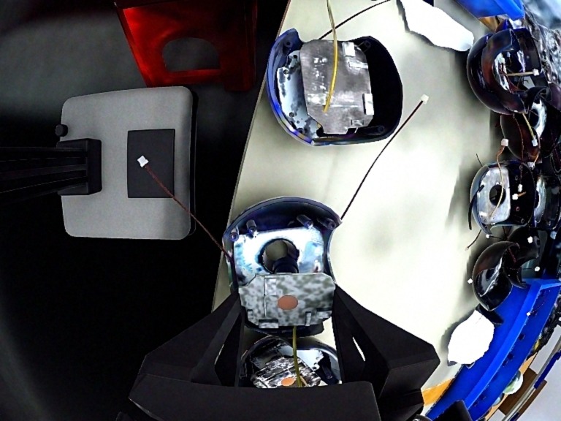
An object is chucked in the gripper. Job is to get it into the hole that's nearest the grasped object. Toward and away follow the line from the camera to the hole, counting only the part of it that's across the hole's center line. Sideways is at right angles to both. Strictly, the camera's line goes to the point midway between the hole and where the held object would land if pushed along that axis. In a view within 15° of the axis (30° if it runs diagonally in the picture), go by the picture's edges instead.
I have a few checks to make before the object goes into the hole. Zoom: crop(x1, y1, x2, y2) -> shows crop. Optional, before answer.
crop(230, 220, 340, 330)
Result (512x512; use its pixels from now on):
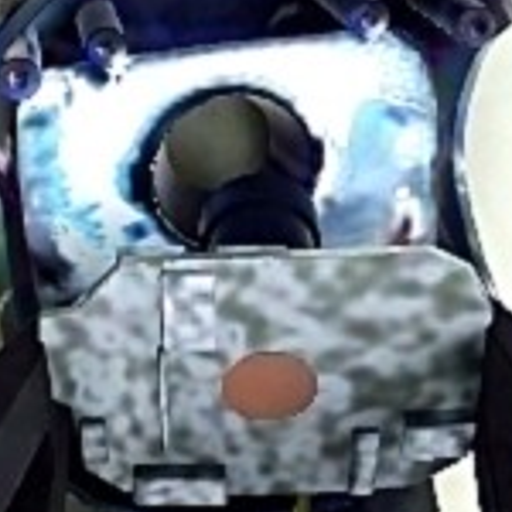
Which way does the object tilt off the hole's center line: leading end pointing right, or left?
right
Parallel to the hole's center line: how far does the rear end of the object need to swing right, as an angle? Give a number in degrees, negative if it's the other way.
+14.0
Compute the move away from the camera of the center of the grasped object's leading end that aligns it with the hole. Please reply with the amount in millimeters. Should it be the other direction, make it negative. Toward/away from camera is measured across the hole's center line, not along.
-5.5
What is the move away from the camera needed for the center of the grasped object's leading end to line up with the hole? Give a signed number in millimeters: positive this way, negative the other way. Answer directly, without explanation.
-5.5
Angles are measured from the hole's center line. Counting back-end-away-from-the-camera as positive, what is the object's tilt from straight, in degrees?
5.7 degrees
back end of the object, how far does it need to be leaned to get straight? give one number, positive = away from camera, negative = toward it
-5.7°
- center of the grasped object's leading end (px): [259, 219]
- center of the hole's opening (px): [236, 175]
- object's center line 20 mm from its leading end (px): [265, 313]
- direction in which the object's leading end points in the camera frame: [-0.02, -0.39, 0.92]
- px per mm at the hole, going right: 7.2
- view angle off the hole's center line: 25.1 degrees
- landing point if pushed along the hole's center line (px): [252, 207]
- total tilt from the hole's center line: 15.1 degrees
